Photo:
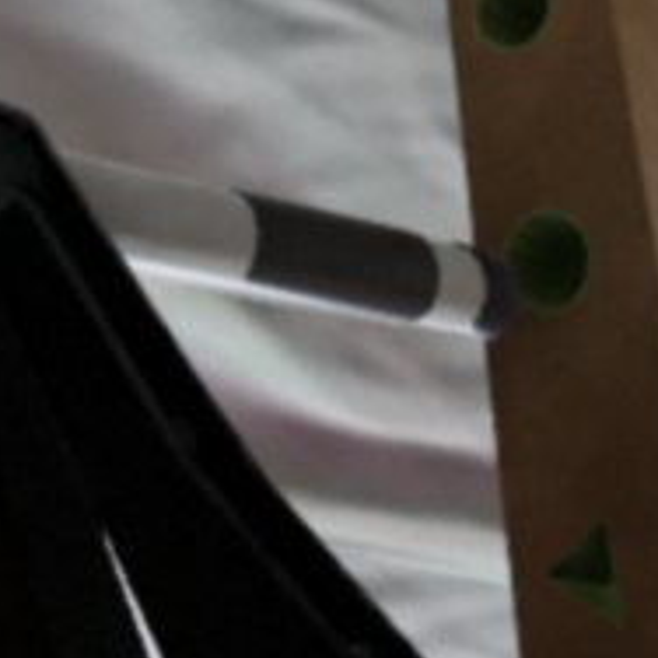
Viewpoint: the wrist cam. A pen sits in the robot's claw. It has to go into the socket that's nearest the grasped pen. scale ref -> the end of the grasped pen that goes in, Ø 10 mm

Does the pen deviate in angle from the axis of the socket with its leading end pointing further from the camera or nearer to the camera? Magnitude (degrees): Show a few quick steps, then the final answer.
Leading end at [487, 295]
50 mm back along its center line: [202, 234]
If it were straight, that would be at [213, 197]
The difference has a component of 0.6 px further from the camera
At about 7.56 px/mm, that's 0.6 / 7.56 = 0.1 mm
Its tail end leans asin(0.1 / 50) = 0° that way
So: 0 degrees

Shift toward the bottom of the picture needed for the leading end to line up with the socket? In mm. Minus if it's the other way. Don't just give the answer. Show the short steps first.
Leading end at [487, 295], socket at [546, 260]
Gap along the axis ≈ 11.4 mm
Pushed straight in, it lands at [537, 313]
Its miss has a component of 52.9 px toward the bottom of the picture
Scale that way ≈ 8.5 px/mm
Offset = 52.9 / 8.5 = 6.2 mm
So: -6.2

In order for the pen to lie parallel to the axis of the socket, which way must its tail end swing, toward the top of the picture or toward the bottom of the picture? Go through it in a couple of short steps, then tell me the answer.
Leading end at [487, 295]
50 mm back along its center line: [202, 234]
If it were straight, that would be at [213, 197]
The difference has a component of 39.1 px toward the bottom of the picture
At about 10.7 px/mm, that's 39.1 / 10.7 = 3.7 mm
Its tail end leans asin(3.7 / 50) = 4° that way, so its leading end points toward the top of the picture
So: up

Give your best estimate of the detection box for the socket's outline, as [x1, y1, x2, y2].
[506, 212, 588, 309]

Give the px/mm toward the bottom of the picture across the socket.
8.4
